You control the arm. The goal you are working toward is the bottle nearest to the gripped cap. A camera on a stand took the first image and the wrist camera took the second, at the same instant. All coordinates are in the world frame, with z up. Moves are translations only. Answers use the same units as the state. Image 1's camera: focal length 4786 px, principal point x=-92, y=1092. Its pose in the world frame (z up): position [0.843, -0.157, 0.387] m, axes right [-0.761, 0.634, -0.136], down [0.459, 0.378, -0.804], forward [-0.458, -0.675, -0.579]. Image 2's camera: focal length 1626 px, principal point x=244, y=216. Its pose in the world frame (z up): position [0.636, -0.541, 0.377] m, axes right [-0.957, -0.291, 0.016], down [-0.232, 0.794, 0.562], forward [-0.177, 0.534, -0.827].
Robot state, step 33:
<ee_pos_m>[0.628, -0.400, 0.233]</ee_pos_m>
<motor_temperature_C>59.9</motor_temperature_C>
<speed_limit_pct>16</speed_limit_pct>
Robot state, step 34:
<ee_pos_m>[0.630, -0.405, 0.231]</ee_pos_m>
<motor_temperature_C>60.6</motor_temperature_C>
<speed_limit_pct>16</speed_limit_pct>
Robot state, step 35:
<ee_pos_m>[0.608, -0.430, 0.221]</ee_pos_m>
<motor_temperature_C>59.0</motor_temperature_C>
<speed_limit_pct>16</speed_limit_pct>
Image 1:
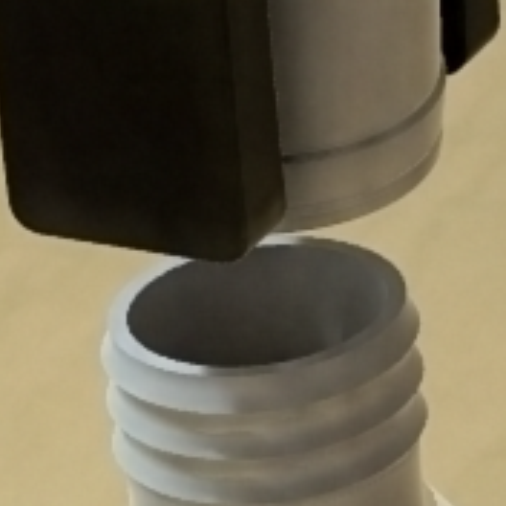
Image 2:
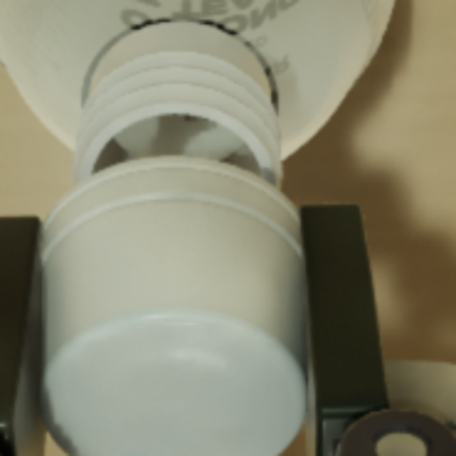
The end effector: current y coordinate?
-0.430 m

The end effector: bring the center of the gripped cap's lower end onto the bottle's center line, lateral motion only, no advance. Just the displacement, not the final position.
[0.000, 0.000, 0.000]
